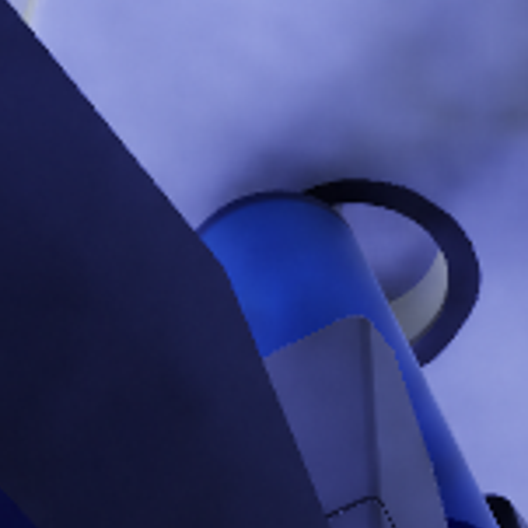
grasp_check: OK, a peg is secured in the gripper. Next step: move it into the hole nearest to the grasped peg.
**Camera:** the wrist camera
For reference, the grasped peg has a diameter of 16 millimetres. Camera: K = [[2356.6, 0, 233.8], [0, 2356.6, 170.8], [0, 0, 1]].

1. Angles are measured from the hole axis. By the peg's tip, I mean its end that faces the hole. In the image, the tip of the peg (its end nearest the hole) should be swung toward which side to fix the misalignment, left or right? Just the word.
right
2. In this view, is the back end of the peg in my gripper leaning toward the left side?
No
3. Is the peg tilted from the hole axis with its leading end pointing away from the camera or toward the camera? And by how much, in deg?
Away, 5.5 deg
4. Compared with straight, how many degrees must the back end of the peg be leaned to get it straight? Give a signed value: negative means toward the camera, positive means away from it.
+5.5°
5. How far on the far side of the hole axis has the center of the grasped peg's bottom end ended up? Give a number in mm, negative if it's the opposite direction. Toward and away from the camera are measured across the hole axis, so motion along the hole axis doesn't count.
-4
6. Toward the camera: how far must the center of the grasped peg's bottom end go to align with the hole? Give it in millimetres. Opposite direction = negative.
-4
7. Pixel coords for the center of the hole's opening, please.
(350, 285)
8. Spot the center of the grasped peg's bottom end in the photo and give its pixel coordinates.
(268, 271)
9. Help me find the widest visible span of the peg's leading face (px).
187 px
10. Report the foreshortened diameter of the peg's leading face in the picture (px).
160 px
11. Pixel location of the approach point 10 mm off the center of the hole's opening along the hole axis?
(356, 354)
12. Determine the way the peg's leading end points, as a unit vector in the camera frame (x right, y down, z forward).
[-0.18, -0.43, 0.88]
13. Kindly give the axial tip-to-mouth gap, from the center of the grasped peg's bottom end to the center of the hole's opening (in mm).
3 mm
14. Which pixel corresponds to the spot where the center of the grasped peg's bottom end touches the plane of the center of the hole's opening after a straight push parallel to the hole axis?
(267, 252)
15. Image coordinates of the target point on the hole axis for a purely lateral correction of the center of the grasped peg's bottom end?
(352, 305)
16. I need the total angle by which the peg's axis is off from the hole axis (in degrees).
11.8 deg
